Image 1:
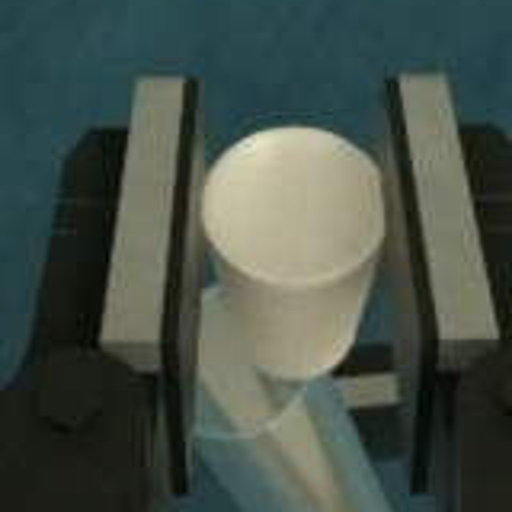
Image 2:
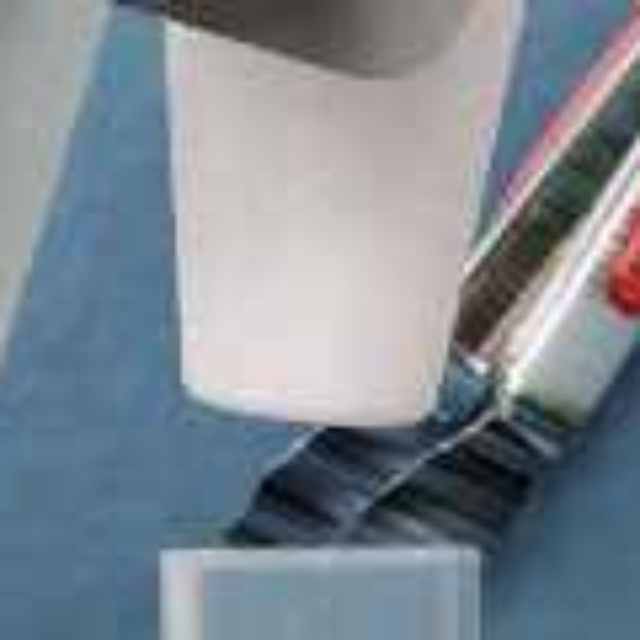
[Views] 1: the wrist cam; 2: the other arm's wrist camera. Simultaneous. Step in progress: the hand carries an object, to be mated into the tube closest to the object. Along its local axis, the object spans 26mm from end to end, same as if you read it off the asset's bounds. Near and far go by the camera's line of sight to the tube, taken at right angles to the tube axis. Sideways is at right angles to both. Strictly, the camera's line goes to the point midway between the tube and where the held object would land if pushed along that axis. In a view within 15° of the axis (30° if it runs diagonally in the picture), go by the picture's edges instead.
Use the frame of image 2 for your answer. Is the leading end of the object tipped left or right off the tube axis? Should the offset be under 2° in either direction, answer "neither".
Left
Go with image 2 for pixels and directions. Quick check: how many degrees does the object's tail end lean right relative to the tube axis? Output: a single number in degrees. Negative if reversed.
6
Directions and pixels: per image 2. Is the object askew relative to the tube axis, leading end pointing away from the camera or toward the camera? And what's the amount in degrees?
Away, 11°
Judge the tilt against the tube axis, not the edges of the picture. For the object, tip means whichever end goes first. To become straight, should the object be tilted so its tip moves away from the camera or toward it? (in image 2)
It should be tilted so its tip moves toward the camera.
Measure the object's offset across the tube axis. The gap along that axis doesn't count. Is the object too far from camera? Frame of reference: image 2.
No
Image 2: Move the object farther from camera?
Yes
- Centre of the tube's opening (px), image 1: (233, 355)
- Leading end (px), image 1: (293, 324)
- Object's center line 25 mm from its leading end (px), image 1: (295, 206)
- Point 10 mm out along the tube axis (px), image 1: (215, 323)
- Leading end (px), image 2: (309, 404)
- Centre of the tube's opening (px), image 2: (320, 548)
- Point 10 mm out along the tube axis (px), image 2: (317, 388)
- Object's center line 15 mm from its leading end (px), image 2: (331, 134)
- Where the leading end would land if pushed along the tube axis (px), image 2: (311, 548)
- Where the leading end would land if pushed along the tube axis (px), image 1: (305, 350)
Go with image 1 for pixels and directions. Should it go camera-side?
No.
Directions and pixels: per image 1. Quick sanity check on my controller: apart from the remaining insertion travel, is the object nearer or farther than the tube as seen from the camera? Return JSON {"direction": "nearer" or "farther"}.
{"direction": "nearer"}
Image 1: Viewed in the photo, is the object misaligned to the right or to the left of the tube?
Right
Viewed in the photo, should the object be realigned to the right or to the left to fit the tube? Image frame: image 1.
Left
